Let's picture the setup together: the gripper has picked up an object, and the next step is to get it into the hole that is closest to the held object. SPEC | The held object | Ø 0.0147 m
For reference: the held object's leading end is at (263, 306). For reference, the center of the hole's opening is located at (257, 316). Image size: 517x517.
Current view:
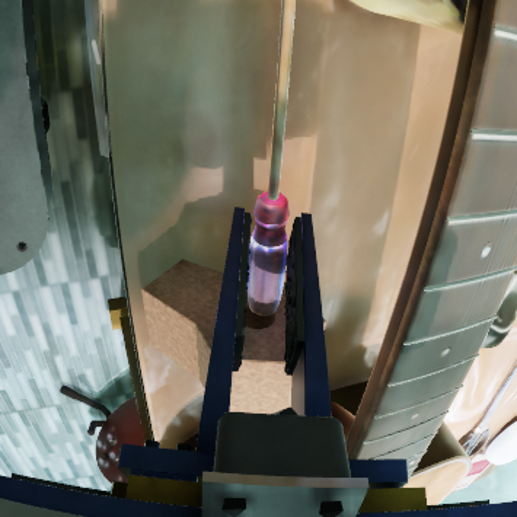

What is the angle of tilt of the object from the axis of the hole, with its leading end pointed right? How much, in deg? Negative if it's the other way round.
-1
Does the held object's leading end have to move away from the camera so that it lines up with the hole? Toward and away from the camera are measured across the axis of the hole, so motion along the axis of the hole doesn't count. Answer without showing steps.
No
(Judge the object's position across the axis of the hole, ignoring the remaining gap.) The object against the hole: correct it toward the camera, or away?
toward the camera
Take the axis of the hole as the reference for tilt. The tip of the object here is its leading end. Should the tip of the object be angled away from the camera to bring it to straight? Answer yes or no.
no
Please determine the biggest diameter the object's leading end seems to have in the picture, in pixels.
29 px
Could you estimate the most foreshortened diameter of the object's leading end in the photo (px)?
21 px
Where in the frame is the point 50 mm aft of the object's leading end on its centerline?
(271, 213)
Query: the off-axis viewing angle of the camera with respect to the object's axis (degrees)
42°
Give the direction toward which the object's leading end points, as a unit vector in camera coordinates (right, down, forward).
[-0.03, 0.70, 0.71]
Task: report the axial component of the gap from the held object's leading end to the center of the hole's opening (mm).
0.7 mm
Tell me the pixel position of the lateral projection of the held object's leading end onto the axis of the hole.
(257, 315)
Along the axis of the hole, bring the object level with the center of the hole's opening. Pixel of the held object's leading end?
(263, 308)
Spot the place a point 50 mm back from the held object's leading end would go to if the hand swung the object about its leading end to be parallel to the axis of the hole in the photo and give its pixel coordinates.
(268, 204)
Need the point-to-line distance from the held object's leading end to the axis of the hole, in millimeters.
6.0 mm
